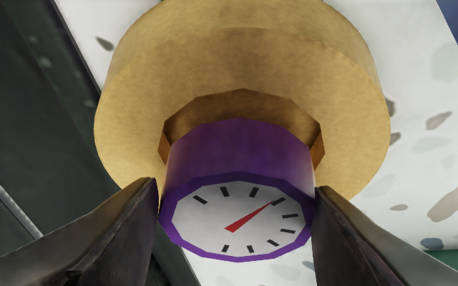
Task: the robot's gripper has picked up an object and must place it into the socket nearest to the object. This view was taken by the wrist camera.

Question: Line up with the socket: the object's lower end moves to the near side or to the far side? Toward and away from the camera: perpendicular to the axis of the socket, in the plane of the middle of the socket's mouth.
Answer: Near side

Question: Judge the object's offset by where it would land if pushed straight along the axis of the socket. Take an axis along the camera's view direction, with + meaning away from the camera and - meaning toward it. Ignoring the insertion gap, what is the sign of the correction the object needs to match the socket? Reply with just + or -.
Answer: -

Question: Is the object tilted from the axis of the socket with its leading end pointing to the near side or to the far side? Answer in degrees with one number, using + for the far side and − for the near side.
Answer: -1
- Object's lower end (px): (239, 169)
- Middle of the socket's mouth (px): (241, 152)
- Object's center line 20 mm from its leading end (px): (238, 222)
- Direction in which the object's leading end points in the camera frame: [0.03, -0.74, 0.68]
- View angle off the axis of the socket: 48 degrees
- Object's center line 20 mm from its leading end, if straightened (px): (239, 222)
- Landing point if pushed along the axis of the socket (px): (239, 162)
